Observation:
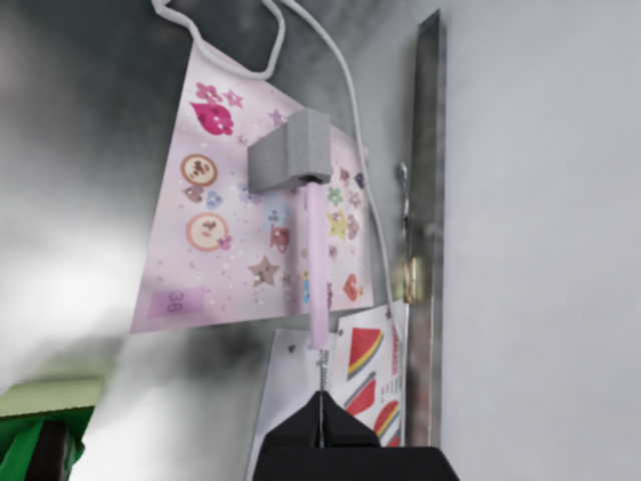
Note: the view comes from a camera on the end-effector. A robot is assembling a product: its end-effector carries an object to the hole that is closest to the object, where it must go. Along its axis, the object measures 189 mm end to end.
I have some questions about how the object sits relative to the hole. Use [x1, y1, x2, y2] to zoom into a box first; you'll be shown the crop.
[240, 170, 350, 280]
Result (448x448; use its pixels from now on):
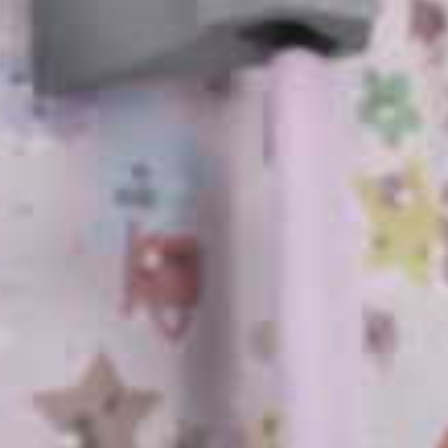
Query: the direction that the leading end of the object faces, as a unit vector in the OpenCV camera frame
[-0.03, -1.00, 0.03]
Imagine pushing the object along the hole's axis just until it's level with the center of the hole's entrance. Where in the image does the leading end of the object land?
(305, 45)
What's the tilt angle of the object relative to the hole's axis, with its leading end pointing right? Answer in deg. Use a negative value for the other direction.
1
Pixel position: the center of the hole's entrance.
(289, 40)
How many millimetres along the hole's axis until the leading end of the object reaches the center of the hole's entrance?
2 mm
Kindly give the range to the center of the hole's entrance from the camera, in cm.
14.0 cm
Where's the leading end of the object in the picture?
(305, 55)
